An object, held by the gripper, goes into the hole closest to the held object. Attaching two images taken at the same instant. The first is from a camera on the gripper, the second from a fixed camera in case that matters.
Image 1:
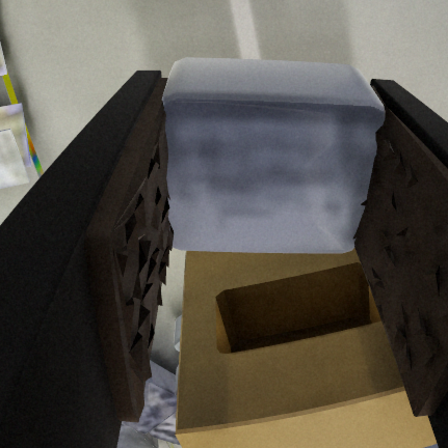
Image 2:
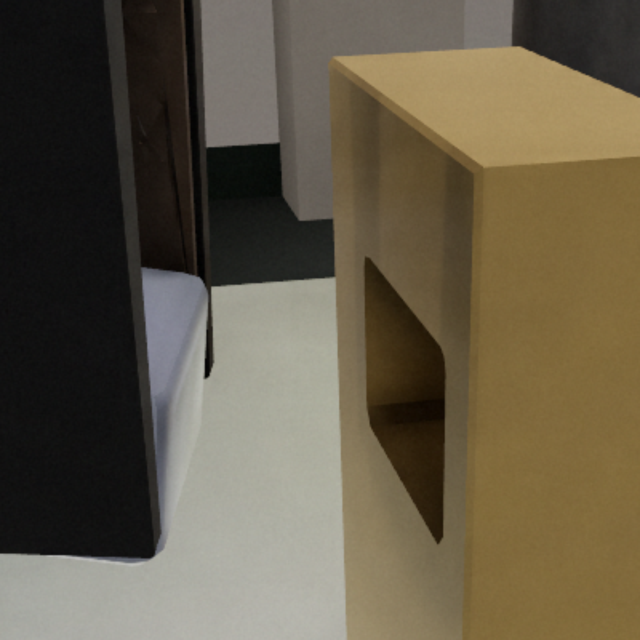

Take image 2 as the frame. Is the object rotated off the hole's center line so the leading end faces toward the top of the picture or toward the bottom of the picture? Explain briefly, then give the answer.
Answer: Leading end at (187, 414)
10 mm back along its center line: (83, 401)
If it were straight, that would be at (82, 425)
The difference has a component of 23.4 px toward the top of the picture
At about 10.75 px/mm, that's 23.4 / 10.75 = 2.2 mm
Its rear end leans asin(2.2 / 10) = 13° that way, so its leading end points toward the bottom of the picture
So: down

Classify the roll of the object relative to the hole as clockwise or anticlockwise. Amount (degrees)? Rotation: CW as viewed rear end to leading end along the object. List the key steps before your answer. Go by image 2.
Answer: Across its leading end, its midline runs from (183, 493) to (191, 328)
Matched to the hole, that would run from (182, 496) to (192, 326)
So it's rolled about 3° clockwise
So: 3 deg clockwise

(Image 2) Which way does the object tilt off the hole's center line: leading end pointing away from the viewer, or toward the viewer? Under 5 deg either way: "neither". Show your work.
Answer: If it were straight, the object would be seen about 87° from end-on
It's seen about 96° from end-on
Its rear end leans 96 - 87 = 9° away from the viewer, so its leading end points toward the viewer
So: toward

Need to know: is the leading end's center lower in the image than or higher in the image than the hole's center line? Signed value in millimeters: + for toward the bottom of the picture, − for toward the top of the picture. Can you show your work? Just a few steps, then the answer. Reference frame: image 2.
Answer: Leading end at (187, 414), hole at (400, 392)
Gap along the axis ≈ 22.0 mm
Pushed straight in, it lands at (410, 392)
Its miss has a component of 1.2 px toward the bottom of the picture
Scale that way ≈ 10.17 px/mm
Offset = 1.2 / 10.17 = 0.1 mm
So: +0.1

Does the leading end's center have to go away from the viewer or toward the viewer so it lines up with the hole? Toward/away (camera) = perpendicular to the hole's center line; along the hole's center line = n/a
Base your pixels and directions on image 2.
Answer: away
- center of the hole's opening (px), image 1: (297, 305)
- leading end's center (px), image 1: (260, 223)
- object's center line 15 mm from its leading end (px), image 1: (266, 149)
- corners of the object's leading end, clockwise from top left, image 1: (177, 193), (337, 197), (354, 257), (167, 253)
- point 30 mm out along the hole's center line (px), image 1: (275, 175)
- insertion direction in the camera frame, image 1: [0.20, 0.89, 0.40]
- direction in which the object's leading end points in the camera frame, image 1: [-0.03, 0.85, 0.53]
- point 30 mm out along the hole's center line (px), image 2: (103, 421)
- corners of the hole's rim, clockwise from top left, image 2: (363, 250), (445, 353), (442, 554), (366, 420)
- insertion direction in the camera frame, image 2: [0.98, -0.13, 0.16]
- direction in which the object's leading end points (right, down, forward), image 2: [0.99, 0.12, 0.05]
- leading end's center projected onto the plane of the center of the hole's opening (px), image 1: (278, 314)

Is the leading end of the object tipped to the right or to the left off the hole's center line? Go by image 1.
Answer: left

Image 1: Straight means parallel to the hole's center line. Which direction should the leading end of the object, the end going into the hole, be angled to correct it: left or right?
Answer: right

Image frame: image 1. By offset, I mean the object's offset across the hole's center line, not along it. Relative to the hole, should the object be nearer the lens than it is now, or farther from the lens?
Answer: Farther

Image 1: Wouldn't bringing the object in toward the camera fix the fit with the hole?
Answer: No
